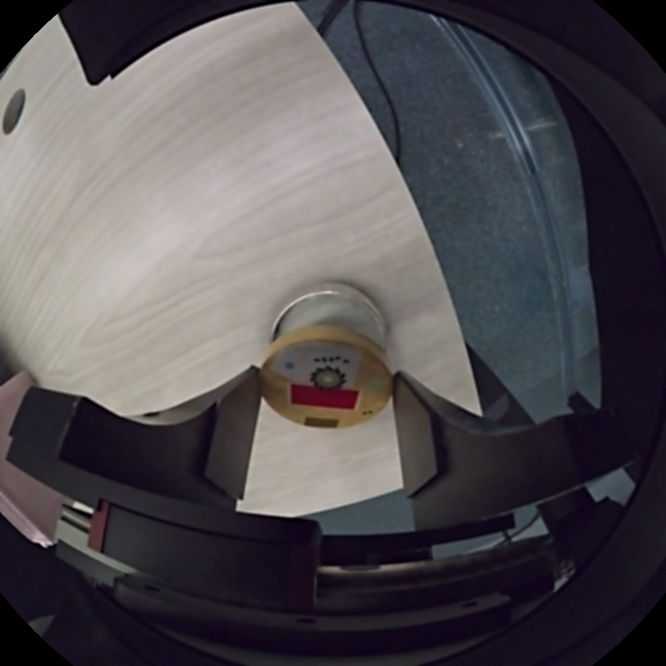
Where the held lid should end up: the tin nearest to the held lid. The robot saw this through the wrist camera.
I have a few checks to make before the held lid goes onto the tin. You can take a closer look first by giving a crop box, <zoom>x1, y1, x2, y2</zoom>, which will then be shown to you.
<zoom>220, 260, 440, 480</zoom>
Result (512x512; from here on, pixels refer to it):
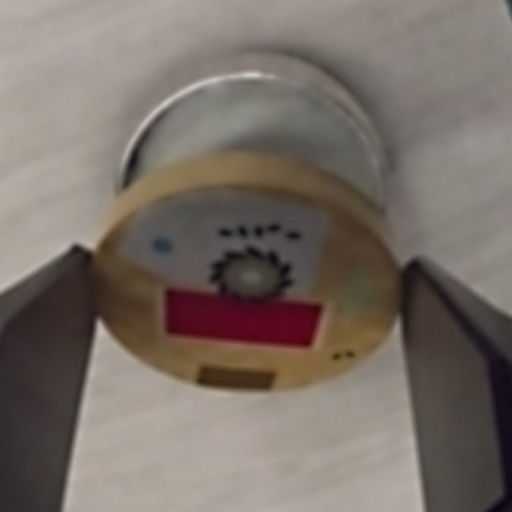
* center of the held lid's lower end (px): (246, 276)
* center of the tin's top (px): (250, 205)
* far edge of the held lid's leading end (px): (243, 366)
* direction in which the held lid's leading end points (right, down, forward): [0.03, -0.61, 0.79]
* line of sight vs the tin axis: 26°
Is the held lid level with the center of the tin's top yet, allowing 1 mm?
no
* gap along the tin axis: 16.2 mm
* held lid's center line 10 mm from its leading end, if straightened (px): (245, 300)
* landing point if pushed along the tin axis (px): (248, 241)
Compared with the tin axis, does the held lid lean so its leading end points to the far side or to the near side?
near side
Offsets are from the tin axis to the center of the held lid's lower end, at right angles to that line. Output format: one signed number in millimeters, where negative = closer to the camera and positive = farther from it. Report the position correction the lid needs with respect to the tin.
-9.8
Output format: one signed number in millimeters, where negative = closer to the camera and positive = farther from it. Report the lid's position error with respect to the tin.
9.8
